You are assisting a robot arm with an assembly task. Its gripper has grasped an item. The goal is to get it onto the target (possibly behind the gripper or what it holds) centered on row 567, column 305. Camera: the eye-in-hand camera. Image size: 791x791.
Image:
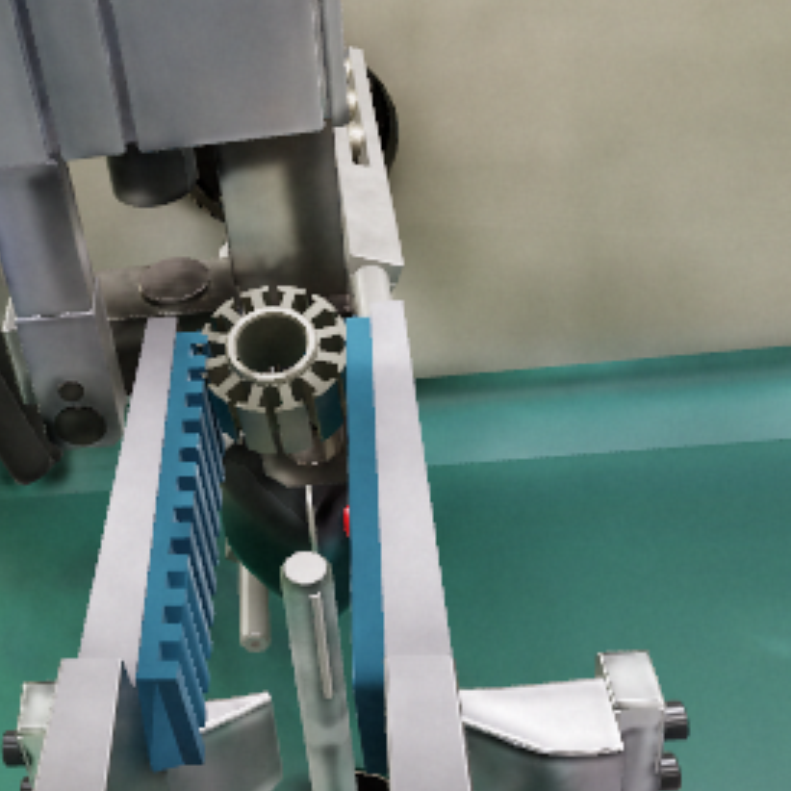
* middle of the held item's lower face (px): (282, 395)
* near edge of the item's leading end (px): (291, 457)
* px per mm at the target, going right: 7.1
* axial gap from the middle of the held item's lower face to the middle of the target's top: 3.87 cm
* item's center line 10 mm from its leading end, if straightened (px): (273, 332)
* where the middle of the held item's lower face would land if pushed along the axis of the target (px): (309, 600)
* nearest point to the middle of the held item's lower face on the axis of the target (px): (278, 363)

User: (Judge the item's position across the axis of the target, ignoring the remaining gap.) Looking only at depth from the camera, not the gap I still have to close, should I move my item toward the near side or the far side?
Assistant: Toward the far side.

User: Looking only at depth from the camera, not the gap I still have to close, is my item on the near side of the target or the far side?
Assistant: It's on the near side.

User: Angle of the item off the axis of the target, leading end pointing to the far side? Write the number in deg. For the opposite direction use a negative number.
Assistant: 15

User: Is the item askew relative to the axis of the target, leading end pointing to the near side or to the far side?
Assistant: far side
